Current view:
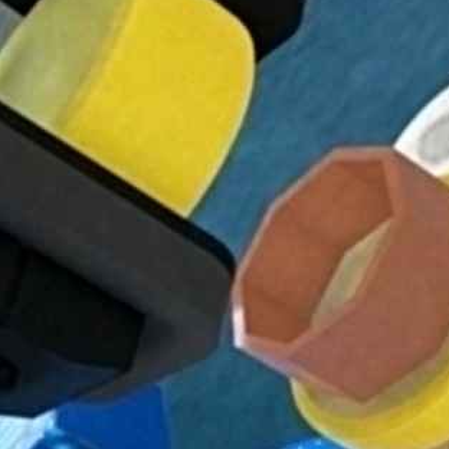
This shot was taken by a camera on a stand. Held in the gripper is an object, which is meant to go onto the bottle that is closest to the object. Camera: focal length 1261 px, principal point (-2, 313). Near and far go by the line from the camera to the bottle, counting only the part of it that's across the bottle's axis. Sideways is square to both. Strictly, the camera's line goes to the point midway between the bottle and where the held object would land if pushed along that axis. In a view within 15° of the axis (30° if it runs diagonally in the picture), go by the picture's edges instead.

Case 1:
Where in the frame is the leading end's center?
(146, 164)

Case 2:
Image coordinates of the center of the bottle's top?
(311, 248)

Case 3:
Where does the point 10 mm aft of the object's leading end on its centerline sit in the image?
(58, 104)

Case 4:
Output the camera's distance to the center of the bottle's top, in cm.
12.6 cm

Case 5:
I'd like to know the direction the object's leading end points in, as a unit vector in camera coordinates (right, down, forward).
[0.81, 0.48, 0.34]

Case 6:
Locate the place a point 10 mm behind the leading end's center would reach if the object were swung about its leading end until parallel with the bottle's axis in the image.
(56, 107)

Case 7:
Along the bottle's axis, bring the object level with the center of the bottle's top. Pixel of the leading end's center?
(312, 268)

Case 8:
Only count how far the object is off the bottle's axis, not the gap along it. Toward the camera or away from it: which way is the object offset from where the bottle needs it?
Toward

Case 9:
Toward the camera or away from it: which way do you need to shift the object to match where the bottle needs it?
Away

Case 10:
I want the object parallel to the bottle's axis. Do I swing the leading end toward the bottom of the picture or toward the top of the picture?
Up

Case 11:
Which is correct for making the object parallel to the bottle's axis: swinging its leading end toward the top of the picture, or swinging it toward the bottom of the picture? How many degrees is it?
Up, 2°
